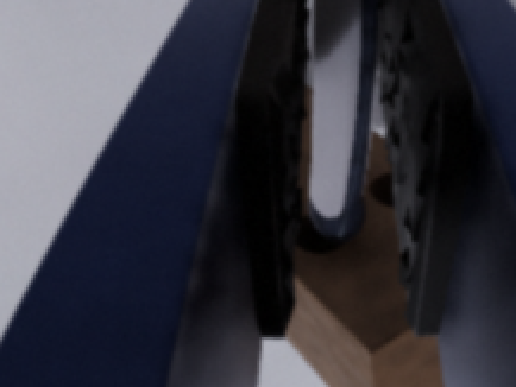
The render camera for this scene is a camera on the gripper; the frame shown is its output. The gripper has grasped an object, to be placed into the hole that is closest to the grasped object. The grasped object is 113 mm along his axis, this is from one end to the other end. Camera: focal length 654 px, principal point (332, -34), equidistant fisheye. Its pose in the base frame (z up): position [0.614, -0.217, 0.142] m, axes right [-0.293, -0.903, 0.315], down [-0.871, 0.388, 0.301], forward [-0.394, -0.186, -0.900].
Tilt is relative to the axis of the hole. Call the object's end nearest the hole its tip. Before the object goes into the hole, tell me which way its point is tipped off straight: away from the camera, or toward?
Away
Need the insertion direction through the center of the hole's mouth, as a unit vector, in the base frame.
[-0.98, 0.20, 0.00]
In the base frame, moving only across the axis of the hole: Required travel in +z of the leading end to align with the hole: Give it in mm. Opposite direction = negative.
-1.5
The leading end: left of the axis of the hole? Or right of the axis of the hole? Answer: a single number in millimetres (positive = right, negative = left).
3.5
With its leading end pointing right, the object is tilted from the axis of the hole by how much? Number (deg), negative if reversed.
-5
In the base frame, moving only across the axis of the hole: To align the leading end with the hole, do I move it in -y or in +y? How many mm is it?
+y, 3.2 mm
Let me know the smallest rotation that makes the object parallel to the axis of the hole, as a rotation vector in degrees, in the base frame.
[3, 15, 1]
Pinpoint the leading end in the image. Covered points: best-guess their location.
(336, 226)
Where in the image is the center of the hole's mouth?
(318, 232)
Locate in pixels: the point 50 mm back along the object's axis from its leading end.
(340, 20)
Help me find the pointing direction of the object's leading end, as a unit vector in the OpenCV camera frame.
[-0.01, 0.82, 0.57]
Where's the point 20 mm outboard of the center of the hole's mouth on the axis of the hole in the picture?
(305, 149)
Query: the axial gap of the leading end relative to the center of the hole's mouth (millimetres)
1.8 mm
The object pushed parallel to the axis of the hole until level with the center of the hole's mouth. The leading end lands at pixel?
(337, 232)
